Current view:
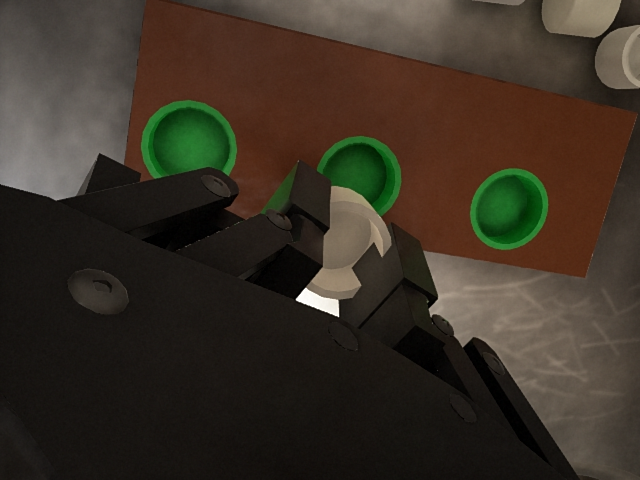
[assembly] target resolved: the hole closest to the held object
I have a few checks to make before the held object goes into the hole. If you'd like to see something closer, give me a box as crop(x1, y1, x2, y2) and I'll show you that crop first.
crop(170, 10, 470, 310)
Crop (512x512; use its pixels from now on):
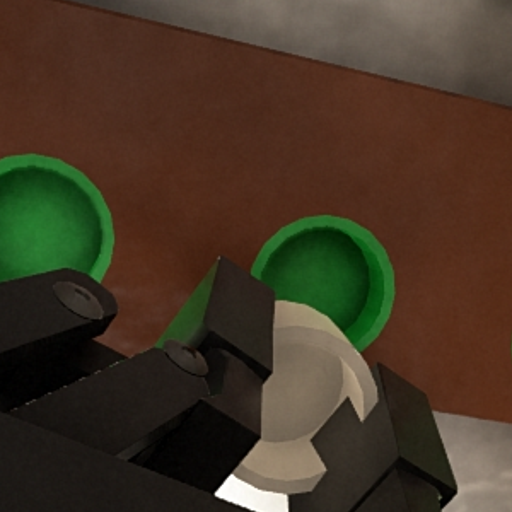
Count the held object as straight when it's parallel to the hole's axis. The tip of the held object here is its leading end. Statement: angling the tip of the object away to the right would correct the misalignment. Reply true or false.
false
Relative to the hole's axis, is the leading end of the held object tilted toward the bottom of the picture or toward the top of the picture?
up
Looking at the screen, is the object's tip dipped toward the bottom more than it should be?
No
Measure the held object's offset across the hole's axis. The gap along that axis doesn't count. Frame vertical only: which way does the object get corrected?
Toward the top
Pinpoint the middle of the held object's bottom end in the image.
[276, 375]
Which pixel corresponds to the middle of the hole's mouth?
[322, 291]
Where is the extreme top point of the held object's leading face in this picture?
[277, 298]
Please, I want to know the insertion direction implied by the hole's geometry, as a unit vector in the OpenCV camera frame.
[-0.15, -0.24, 0.96]
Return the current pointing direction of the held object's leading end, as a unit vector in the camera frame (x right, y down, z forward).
[-0.10, -0.29, 0.95]
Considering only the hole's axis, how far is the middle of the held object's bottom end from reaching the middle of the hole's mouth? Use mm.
Hard to tell when looking along the axis: about 26 to 42 mm. A look from the side would help.
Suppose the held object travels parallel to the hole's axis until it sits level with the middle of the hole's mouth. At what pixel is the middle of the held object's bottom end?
[242, 331]
